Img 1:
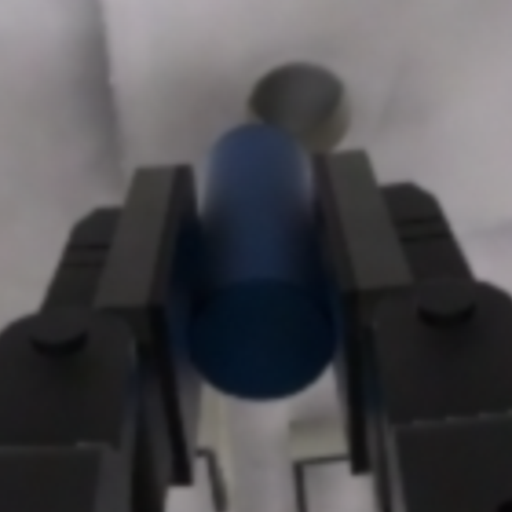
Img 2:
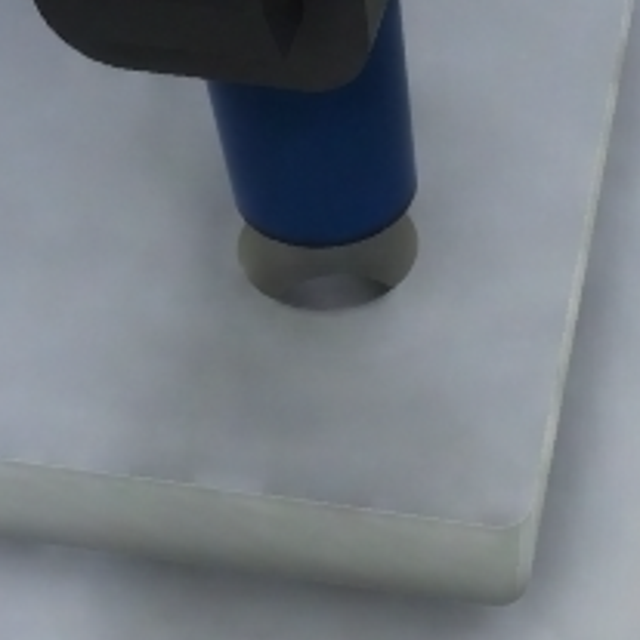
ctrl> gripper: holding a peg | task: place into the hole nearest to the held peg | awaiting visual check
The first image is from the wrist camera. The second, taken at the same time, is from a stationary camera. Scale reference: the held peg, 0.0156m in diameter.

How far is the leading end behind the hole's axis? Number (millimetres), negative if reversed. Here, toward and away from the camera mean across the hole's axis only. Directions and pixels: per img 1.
+3

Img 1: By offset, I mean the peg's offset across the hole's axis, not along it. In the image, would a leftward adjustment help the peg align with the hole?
No

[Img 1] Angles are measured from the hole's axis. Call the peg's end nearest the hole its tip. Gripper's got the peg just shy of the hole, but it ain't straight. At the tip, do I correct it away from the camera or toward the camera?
Toward
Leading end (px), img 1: [257, 170]
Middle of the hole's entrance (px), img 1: [298, 113]
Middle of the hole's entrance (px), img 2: [328, 243]
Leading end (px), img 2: [326, 187]
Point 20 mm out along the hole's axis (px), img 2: [308, 79]
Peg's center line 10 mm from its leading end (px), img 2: [311, 95]
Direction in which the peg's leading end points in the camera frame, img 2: [-0.05, 0.60, 0.80]
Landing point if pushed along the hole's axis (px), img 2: [340, 303]
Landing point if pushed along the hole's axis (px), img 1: [255, 134]
